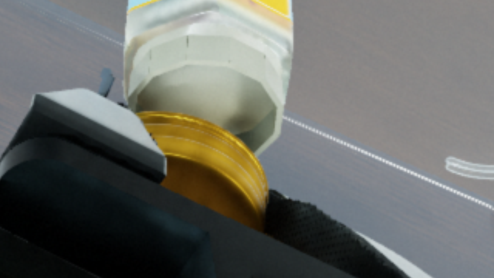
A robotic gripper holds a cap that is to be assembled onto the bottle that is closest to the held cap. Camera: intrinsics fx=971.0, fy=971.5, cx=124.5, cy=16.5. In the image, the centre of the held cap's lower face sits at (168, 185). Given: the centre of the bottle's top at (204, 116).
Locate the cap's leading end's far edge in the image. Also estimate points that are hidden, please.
(165, 252)

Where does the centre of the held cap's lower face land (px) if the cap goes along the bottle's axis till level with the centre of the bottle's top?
(173, 111)

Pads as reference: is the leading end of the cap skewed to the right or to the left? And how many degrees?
Hard to tell from this view: probably between 46.0 degrees left and 34.0 degrees right. A closer look or another angle would help.

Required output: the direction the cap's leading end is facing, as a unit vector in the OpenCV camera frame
[0.15, -0.58, 0.80]

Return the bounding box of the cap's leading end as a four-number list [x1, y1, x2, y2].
[70, 109, 268, 253]

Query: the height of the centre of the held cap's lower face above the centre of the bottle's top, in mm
21.3 mm

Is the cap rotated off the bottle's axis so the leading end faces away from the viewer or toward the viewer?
Away

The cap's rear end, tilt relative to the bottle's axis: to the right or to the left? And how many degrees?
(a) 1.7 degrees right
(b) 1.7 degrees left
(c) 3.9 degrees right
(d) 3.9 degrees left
d

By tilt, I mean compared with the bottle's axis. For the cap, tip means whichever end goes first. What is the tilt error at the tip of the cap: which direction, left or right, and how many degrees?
Right, 3.9°

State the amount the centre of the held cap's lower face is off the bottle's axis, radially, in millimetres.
7.1 mm
